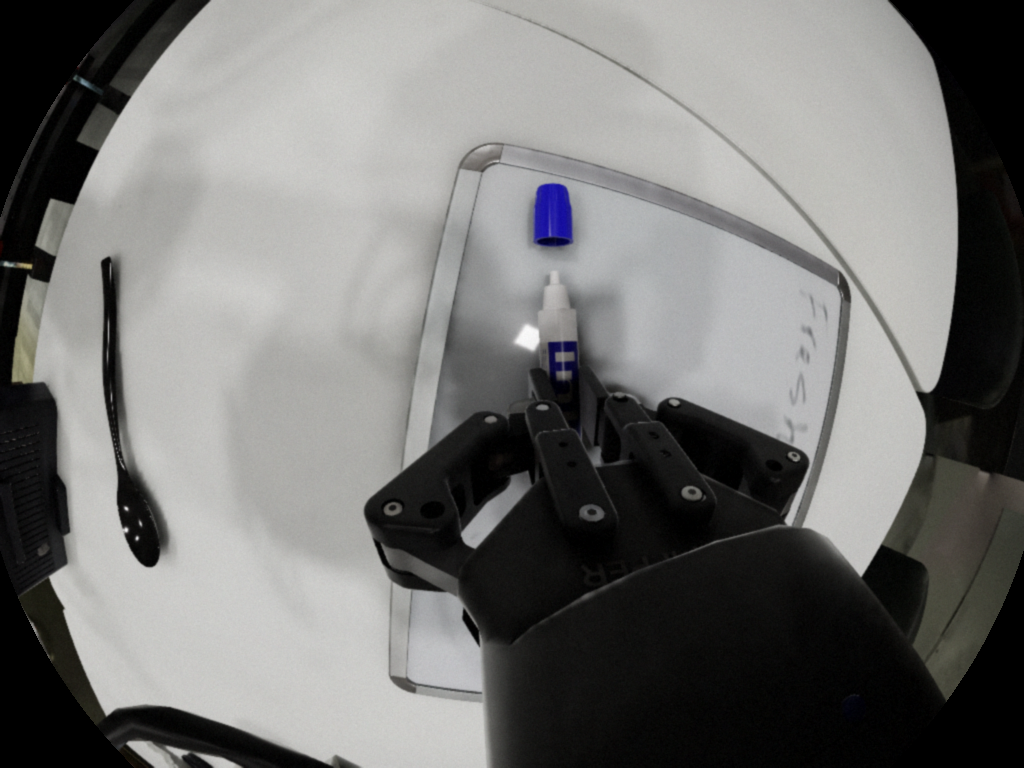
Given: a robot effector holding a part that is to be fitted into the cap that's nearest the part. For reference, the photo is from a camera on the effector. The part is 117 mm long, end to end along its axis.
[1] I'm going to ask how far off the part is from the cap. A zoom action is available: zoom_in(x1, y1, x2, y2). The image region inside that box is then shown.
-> zoom_in(480, 200, 650, 370)
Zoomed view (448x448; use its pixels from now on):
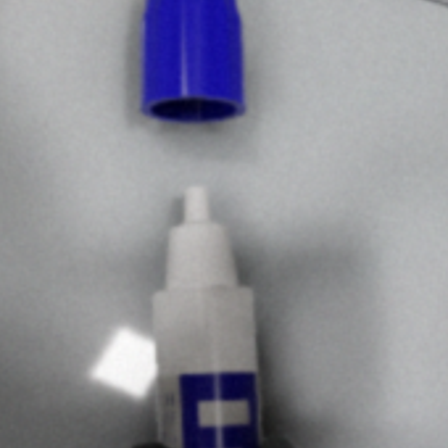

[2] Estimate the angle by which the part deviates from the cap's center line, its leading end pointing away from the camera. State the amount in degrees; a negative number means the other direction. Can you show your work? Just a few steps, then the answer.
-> If it were straight, the part would be seen about 79° from end-on
It's seen about 77° from end-on
Its tail end leans 79 - 77 = 2° nearer to the camera, so its leading end points further from the camera
Answer: 2

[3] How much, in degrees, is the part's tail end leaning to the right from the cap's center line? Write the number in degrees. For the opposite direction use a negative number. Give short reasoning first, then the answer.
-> Leading end at [195, 189]
30 mm back along its center line: [205, 359]
If it were straight, that would be at [195, 359]
The difference has a component of 9.8 px to the right
At about 5.77 px/mm, that's 9.8 / 5.77 = 1.7 mm
Its tail end leans asin(1.7 / 30) = 3° that way, so its leading end points to the left
Answer: 3

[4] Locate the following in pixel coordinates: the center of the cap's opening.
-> [193, 109]

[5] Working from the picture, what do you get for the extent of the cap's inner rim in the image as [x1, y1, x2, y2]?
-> [150, 98, 236, 120]

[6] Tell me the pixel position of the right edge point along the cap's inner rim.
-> [236, 110]

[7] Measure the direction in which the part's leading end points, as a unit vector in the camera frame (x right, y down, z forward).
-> [-0.05, -1.00, -0.07]

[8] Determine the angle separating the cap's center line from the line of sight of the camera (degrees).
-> 75 deg

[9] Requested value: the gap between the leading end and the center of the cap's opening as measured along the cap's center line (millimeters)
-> 13.7 mm

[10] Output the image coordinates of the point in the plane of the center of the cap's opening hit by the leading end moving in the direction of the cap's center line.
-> [194, 114]

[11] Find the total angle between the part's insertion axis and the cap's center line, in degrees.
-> 4 deg
